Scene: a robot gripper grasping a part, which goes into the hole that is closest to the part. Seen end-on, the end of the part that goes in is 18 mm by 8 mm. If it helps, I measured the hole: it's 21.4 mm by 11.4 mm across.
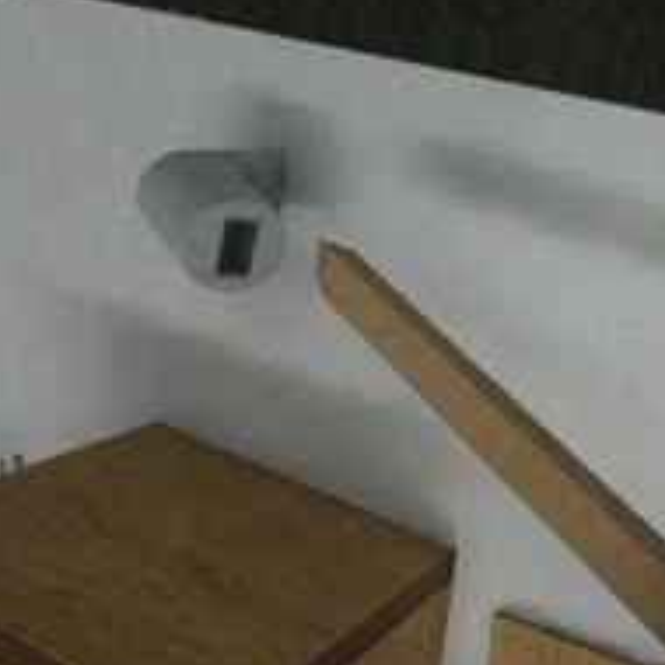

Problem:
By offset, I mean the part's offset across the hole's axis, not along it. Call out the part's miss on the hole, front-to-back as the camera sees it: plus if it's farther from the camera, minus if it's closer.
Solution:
-8 mm
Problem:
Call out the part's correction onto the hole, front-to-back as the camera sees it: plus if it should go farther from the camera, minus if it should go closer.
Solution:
+8 mm
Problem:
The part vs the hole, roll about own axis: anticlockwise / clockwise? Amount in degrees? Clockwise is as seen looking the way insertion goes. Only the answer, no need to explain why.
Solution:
Anticlockwise, 5°
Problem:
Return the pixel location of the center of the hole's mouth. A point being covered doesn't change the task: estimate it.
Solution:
[237, 248]
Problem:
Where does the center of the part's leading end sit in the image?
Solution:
[319, 255]
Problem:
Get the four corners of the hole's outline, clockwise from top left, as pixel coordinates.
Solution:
[226, 220], [258, 222], [247, 273], [216, 273]
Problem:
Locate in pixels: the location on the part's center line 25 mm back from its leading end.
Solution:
[356, 291]
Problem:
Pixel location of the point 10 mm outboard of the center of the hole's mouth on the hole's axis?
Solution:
[249, 261]
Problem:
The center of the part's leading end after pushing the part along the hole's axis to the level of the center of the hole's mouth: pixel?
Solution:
[266, 202]
